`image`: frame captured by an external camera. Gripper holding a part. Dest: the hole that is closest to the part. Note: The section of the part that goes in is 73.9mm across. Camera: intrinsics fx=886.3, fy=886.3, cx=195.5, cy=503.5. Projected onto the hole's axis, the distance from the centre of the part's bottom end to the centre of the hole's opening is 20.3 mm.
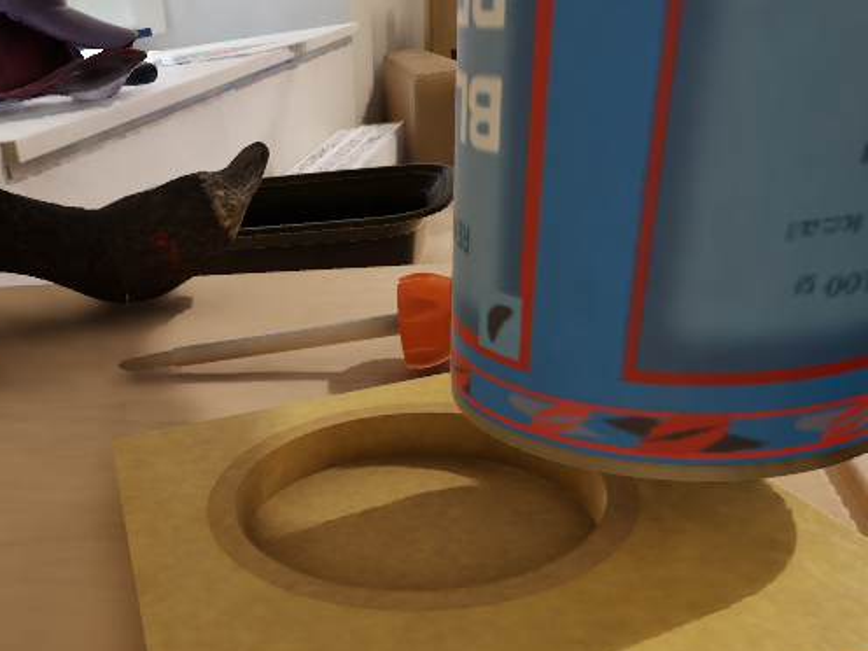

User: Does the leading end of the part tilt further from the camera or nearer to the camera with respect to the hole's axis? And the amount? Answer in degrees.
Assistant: 0°

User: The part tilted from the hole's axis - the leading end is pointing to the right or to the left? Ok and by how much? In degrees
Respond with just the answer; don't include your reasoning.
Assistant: Left, 1°

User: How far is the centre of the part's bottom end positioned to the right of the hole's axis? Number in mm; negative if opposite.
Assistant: 45

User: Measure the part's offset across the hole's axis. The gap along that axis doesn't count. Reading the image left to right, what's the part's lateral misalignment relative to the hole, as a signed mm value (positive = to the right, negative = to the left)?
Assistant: +45 mm
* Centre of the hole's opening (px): (410, 486)
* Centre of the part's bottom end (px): (657, 385)
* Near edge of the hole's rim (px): (384, 590)
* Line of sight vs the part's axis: 67°
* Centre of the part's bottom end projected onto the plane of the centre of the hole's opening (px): (646, 480)
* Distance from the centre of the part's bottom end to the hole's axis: 45 mm
